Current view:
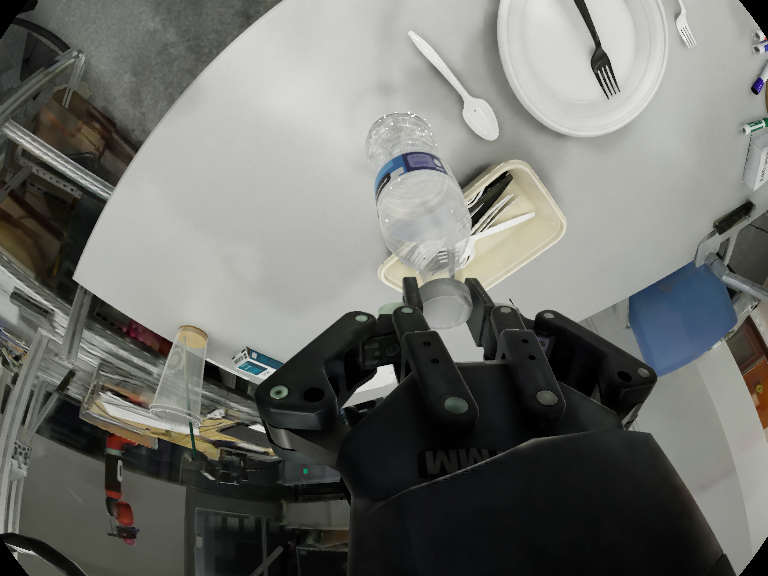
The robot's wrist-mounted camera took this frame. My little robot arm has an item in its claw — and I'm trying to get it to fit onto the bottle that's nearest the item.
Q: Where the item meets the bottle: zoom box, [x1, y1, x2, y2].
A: [370, 240, 470, 340]
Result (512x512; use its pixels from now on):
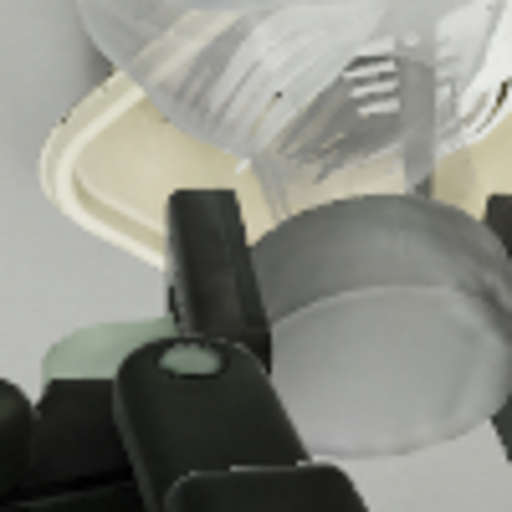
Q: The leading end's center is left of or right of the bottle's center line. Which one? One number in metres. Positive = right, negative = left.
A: -0.0032
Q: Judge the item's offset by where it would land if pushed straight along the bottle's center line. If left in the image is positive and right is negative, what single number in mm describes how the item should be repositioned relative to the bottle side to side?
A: -3.2 mm
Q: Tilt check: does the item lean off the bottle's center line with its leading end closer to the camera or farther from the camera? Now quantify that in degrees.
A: farther, 1.9°
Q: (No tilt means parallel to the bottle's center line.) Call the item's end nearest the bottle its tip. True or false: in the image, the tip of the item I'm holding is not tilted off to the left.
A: True
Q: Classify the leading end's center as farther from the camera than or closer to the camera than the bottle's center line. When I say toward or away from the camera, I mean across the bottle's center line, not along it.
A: closer
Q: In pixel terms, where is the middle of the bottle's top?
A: (372, 193)
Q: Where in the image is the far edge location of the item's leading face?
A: (390, 367)
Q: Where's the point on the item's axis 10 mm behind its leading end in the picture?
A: (379, 365)
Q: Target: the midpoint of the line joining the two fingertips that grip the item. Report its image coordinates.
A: (353, 272)
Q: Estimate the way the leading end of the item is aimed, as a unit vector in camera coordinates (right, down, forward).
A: [0.00, -0.76, 0.65]
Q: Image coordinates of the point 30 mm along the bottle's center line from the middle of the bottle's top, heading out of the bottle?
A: (436, 418)
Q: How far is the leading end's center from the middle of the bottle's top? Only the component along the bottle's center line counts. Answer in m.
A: 0.0146 m
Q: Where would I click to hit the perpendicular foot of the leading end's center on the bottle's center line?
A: (402, 296)
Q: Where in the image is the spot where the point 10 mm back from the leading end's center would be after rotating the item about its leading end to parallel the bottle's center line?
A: (388, 364)
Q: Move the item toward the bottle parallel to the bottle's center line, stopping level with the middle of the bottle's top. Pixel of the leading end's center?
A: (339, 181)
